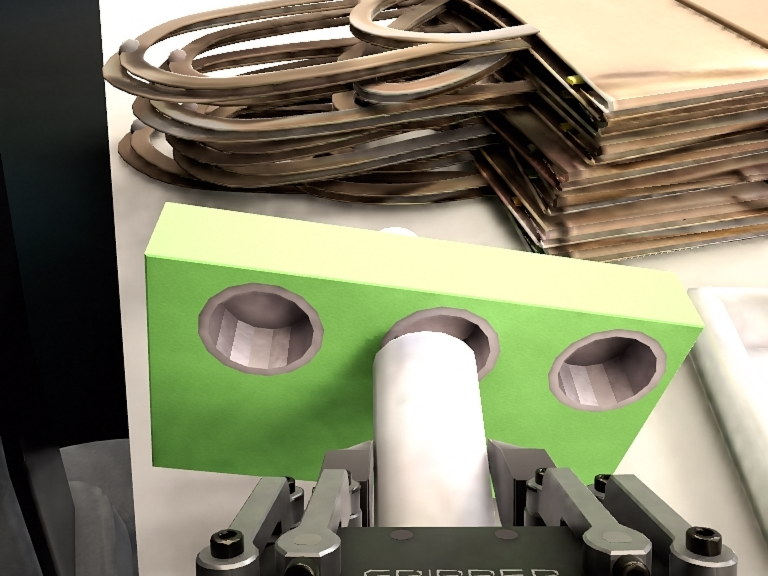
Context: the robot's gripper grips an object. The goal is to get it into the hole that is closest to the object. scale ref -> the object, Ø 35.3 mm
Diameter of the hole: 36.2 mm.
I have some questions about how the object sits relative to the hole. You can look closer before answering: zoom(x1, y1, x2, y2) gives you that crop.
zoom(270, 186, 660, 576)
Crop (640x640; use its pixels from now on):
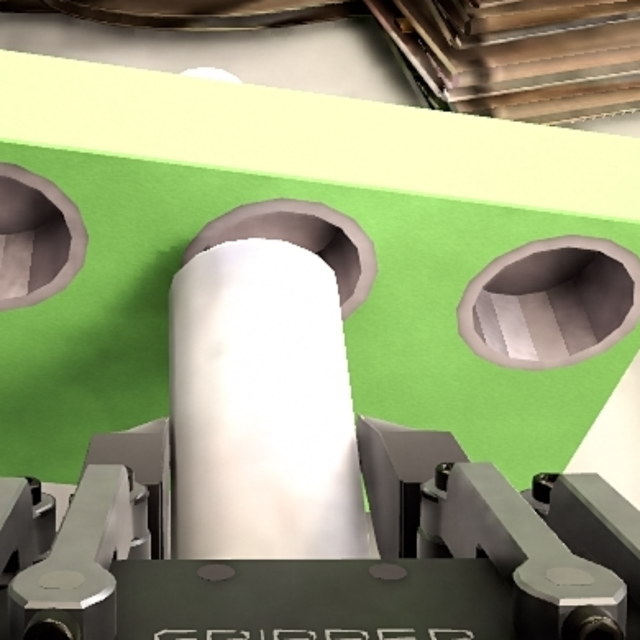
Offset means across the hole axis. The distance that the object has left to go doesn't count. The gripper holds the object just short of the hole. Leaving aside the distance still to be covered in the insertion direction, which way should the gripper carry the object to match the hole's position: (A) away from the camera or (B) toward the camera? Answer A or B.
A
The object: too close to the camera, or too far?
Too close
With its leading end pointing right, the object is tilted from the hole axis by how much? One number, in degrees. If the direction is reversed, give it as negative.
1
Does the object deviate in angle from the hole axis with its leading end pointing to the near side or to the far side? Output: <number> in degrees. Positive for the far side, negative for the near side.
-10
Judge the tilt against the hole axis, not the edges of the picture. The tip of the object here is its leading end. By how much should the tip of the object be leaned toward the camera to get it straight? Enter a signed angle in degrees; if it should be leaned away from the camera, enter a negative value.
-10°
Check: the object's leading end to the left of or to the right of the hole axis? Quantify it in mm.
Left, 5.8 mm
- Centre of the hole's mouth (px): [278, 274]
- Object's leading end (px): [252, 283]
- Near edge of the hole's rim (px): [272, 211]
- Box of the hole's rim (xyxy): [194, 210, 361, 331]
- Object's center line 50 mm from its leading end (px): [267, 505]
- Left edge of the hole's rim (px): [195, 282]
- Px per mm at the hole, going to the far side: 3.3
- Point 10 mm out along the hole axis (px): [282, 306]
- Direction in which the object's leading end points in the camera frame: [-0.02, -0.76, 0.65]
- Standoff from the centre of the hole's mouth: 7.4 mm
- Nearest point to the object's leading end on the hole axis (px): [281, 297]
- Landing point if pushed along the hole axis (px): [250, 259]
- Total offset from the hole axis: 7.7 mm
